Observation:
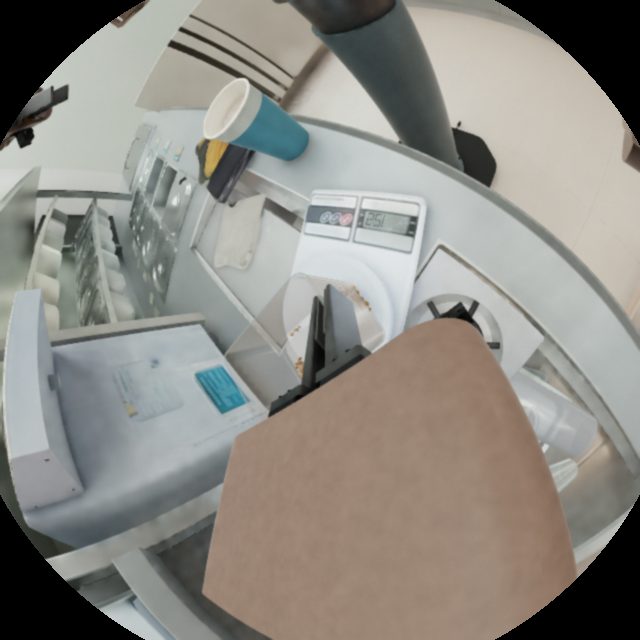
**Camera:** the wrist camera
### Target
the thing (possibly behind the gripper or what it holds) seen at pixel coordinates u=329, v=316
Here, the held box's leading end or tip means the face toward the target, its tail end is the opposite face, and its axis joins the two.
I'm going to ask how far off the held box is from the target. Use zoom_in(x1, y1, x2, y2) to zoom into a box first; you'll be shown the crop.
zoom_in(160, 140, 480, 460)
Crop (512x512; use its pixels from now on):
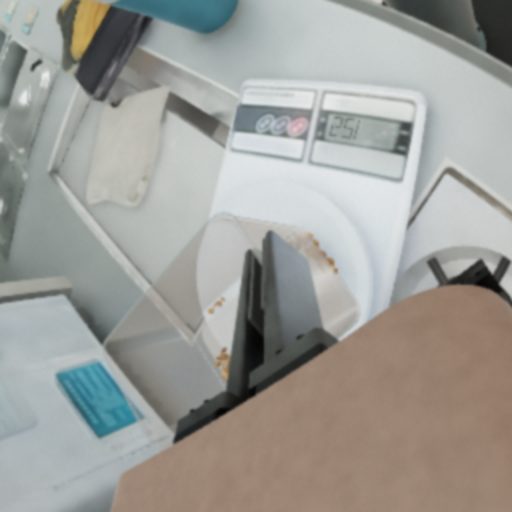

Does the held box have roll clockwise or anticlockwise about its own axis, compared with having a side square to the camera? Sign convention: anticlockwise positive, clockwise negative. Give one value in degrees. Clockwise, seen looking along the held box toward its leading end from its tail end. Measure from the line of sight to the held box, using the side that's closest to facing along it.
15

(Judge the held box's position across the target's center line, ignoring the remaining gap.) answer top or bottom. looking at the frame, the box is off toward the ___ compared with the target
bottom

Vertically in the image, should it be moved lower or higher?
Higher
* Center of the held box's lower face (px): [265, 321]
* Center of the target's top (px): [271, 283]
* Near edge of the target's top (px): [364, 255]
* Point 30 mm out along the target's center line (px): [246, 287]
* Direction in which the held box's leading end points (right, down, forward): [0.55, -0.12, 0.83]
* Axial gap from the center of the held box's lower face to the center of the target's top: 1.0 cm
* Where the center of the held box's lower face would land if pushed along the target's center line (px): [273, 319]
